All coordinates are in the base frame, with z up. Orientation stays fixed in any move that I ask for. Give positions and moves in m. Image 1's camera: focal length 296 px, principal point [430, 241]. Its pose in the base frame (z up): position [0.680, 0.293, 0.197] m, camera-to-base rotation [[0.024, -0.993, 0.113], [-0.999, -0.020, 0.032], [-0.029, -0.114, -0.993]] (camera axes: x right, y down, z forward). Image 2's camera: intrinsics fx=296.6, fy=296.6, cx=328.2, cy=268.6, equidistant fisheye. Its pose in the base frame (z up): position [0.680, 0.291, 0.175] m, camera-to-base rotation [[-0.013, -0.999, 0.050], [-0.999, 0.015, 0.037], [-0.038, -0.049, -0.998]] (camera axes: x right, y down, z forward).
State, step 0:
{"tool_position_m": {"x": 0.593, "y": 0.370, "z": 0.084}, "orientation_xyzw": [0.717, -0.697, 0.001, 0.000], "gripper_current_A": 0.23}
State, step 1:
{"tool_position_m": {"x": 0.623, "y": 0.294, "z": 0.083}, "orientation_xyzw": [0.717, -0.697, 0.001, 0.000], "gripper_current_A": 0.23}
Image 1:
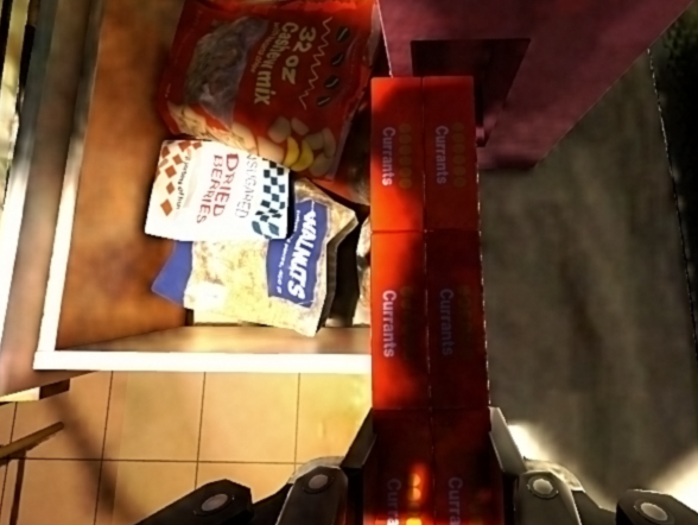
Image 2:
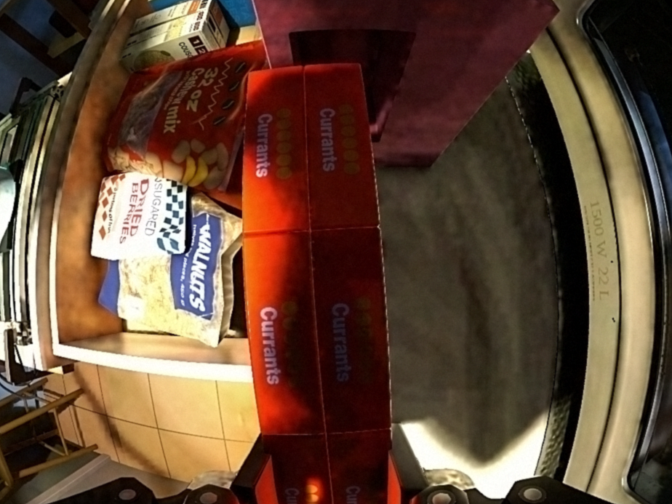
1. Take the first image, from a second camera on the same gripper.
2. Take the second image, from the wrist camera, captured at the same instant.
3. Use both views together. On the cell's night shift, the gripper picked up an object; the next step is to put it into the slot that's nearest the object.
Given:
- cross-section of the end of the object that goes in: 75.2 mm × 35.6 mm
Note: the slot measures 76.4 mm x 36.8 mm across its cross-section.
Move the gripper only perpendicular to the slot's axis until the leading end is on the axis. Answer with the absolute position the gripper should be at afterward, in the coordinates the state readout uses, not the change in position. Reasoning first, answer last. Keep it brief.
Now at {"x": 0.623, "y": 0.294, "z": 0.083}
Move by {"x": 0.001, "y": -0.015, "z": 0.012}
x: 0.623 + 0.001 = 0.624
y: 0.294 - 0.015 = 0.279
z: 0.083 + 0.012 = 0.095
=> {"x": 0.624, "y": 0.279, "z": 0.095}
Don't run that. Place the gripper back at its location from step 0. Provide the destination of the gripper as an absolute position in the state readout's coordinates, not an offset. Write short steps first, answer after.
Now at {"x": 0.623, "y": 0.294, "z": 0.083}
Move by {"x": -0.030, "y": 0.076, "z": 0.001}
x: 0.623 - 0.030 = 0.593
y: 0.294 + 0.076 = 0.370
z: 0.083 + 0.001 = 0.084
=> {"x": 0.593, "y": 0.370, "z": 0.084}
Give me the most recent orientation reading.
[0.717, -0.697, 0.001, 0.000]
